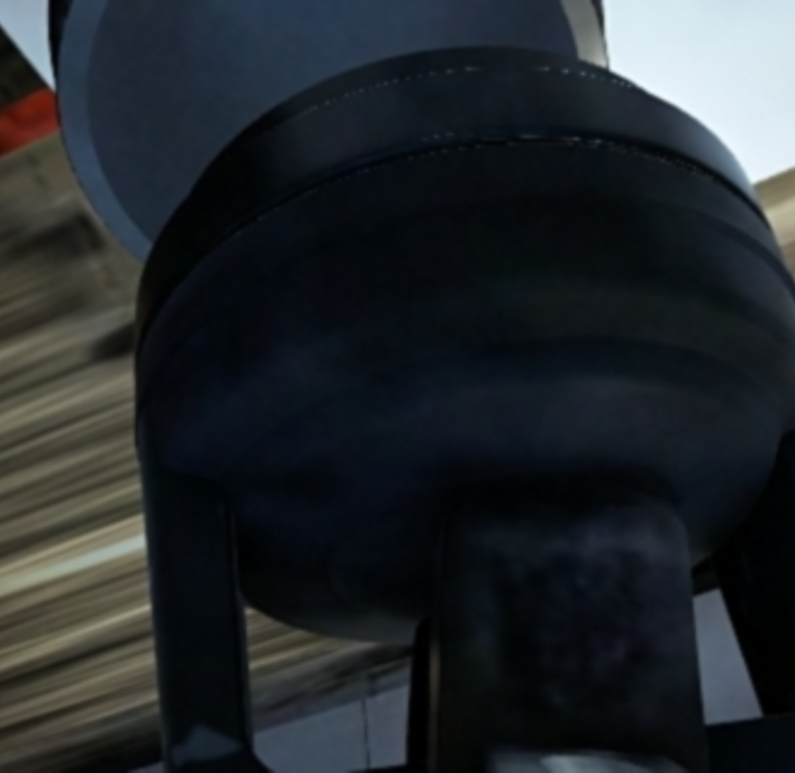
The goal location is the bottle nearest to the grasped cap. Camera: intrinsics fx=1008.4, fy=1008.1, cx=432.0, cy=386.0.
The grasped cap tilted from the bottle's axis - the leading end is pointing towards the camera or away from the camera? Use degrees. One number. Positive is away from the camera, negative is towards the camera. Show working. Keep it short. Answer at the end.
Leading end at [444, 273]
30 mm back along its center line: [486, 472]
If it were straight, that would be at [479, 445]
The difference has a component of 30.9 px away from the camera
At about 5.83 px/mm, that's 30.9 / 5.83 = 5.3 mm
Its back end leans asin(5.3 / 30) = 10° that way, so its leading end points towards the camera
So: -10
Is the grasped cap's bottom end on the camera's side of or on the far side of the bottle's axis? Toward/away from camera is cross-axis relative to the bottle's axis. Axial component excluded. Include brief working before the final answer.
Leading end at [444, 273], bottle at [341, 129]
Gap along the axis ≈ 27.1 mm
Pushed straight in, it lands at [421, 160]
Its miss has a component of 42.5 px away from the camera
Scale that way ≈ 5.99 px/mm
Offset = 42.5 / 5.99 = 7.1 mm
So: Far side
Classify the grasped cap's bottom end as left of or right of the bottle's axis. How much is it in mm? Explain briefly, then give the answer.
Leading end at [444, 273], bottle at [341, 129]
Gap along the axis ≈ 27.1 mm
Pushed straight in, it lands at [421, 160]
Its miss has a component of 73.8 px right
Scale that way ≈ 6.84 px/mm
Offset = 73.8 / 6.84 = 10.8 mm
So: Right, 10.8 mm
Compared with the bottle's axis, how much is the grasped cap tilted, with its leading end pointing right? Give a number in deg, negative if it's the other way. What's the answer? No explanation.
-1
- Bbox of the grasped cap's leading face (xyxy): [169, 48, 708, 422]
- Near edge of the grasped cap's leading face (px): [422, 50]
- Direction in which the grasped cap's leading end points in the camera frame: [-0.15, -0.81, 0.57]
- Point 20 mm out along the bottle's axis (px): [350, 210]
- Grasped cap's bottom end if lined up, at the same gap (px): [353, 243]
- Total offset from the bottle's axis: 12.9 mm
